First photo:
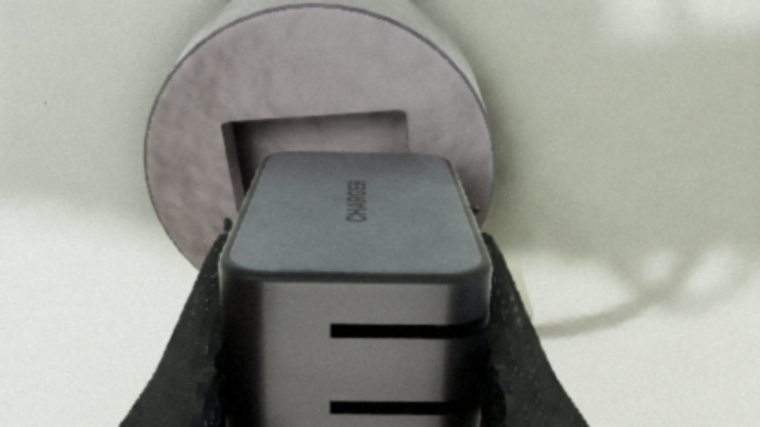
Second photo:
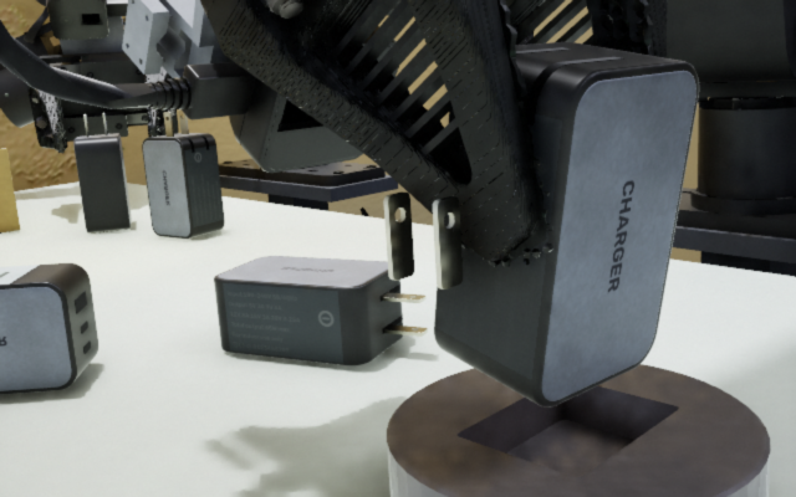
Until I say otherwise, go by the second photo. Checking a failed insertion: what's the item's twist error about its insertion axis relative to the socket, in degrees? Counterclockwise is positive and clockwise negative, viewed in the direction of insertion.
-6°
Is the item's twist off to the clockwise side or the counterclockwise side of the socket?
clockwise
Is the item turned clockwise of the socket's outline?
Yes.
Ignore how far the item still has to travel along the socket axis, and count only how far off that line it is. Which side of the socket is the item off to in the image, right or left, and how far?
Left, 6 mm
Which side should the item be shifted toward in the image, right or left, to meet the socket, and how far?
Right, 6 mm
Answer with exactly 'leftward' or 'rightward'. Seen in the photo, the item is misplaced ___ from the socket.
leftward
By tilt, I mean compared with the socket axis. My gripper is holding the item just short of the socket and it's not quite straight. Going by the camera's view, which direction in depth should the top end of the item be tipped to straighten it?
Away from the camera
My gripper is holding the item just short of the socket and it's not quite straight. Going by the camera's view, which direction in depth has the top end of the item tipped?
Toward the camera
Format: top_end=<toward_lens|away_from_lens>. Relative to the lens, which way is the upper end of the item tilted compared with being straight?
top_end=toward_lens
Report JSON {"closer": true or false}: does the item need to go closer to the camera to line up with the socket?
{"closer": false}
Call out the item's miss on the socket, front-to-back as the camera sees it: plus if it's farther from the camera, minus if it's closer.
-7 mm
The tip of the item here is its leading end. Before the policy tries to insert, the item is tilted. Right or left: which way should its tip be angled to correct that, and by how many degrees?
Right, 8 degrees
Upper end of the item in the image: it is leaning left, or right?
right
